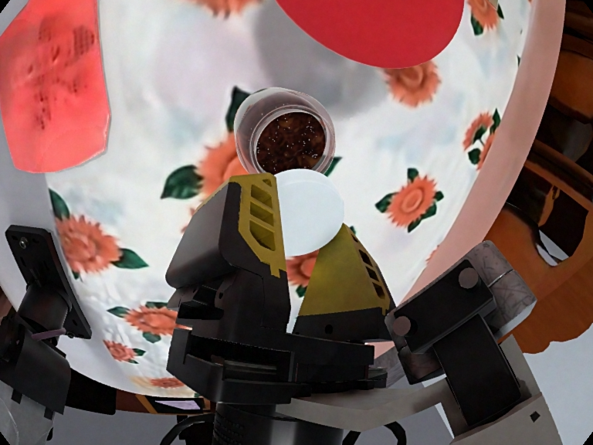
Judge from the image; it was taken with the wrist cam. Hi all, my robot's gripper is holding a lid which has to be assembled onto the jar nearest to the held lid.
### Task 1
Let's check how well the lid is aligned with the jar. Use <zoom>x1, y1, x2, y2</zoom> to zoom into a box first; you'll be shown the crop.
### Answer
<zoom>160, 50, 420, 310</zoom>
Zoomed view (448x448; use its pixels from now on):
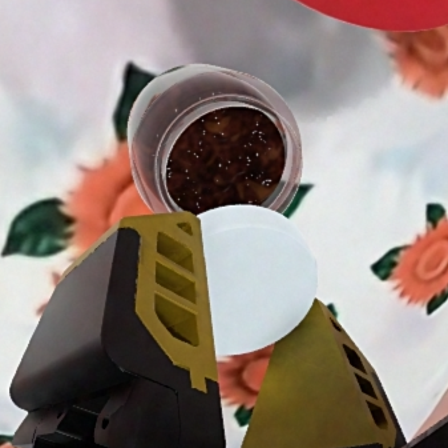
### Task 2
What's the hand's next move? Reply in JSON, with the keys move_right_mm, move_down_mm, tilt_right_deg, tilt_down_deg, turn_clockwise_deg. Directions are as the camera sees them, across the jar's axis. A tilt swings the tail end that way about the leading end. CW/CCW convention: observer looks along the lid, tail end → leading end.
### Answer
{"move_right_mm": 4.4, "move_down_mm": -32.8, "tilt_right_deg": 4, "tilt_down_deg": -4, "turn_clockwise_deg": 0}
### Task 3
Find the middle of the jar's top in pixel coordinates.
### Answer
(234, 174)
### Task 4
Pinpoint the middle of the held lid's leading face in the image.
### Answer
(232, 277)
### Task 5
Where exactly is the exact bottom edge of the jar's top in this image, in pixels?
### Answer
(234, 241)
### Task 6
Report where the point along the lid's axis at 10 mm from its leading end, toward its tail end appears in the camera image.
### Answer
(238, 295)
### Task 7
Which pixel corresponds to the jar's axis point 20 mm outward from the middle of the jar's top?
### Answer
(253, 195)
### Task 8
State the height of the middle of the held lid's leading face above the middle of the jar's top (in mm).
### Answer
12.9
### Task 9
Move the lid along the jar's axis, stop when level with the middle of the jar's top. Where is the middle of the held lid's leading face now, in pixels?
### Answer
(223, 259)
